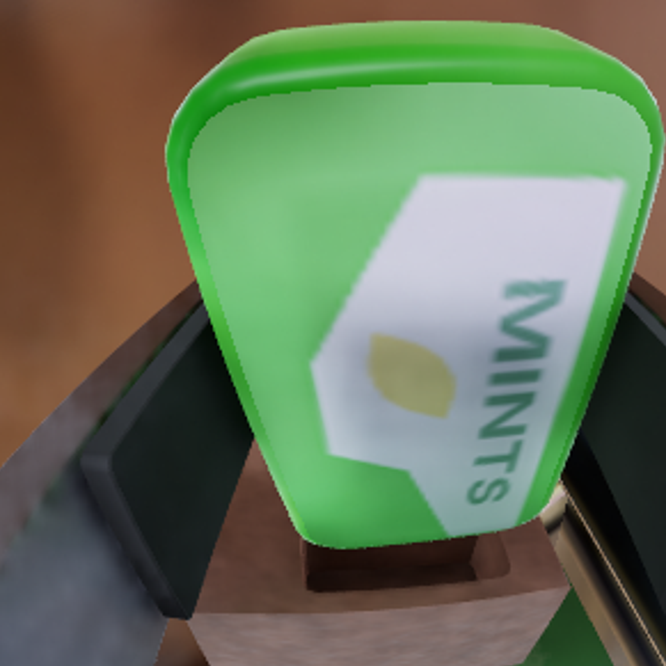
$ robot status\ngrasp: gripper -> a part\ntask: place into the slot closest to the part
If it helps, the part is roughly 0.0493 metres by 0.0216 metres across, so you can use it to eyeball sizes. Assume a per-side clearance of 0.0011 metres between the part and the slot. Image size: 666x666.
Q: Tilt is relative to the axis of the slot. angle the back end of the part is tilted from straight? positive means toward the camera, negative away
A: +13.8°
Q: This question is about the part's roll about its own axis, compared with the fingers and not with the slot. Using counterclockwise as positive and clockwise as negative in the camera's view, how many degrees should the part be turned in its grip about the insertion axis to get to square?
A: -5.6°
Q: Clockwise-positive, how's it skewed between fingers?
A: -5.6°
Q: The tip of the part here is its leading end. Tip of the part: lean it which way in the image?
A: Left
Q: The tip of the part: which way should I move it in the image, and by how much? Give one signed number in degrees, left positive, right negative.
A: 5.1°
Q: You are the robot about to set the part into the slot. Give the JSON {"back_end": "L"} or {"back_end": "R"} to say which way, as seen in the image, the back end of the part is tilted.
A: {"back_end": "L"}
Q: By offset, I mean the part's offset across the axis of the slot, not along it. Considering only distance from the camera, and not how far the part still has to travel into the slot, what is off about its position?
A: It is too close to the camera
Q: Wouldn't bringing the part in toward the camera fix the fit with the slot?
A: No
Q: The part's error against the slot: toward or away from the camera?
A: Toward
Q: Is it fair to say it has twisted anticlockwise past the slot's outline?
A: No
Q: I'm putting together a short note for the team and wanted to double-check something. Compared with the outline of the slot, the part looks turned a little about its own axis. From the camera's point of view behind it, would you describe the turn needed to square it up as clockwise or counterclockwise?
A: Counterclockwise
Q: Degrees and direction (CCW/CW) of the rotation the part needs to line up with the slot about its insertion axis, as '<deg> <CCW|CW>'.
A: 2.2 CCW
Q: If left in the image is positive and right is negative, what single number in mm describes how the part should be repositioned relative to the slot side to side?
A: +1.5 mm
